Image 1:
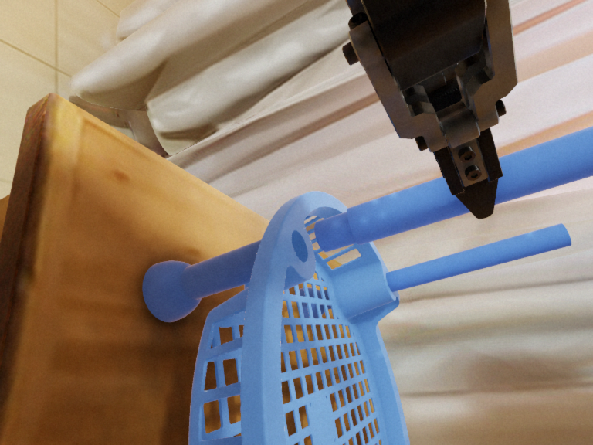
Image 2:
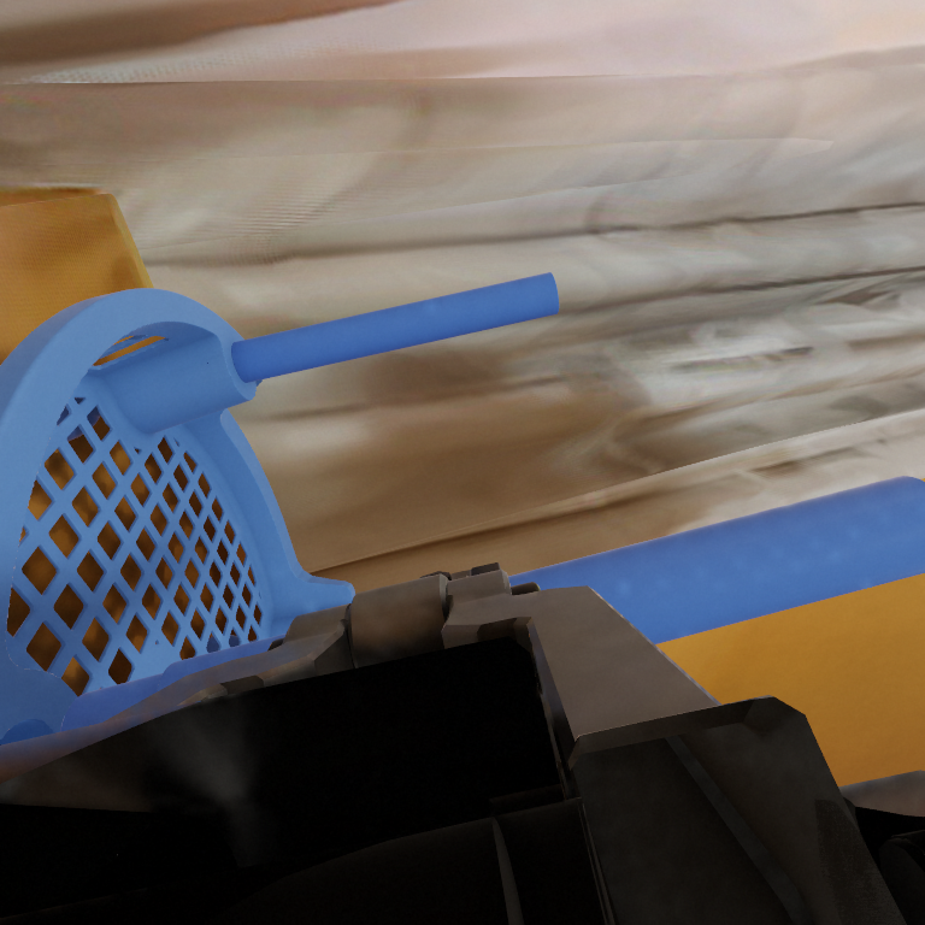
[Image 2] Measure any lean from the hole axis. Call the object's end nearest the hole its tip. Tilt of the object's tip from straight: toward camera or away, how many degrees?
Toward, 2.3°
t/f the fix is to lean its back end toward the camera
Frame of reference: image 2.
true
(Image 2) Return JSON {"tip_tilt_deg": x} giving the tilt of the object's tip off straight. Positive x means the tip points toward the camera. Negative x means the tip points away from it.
{"tip_tilt_deg": 2.3}
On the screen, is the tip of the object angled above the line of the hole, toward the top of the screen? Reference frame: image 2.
No
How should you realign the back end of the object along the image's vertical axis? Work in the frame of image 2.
Tilt it down
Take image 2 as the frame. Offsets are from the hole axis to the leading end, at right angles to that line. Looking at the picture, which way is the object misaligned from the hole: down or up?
Up
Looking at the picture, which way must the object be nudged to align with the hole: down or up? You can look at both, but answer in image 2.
Down
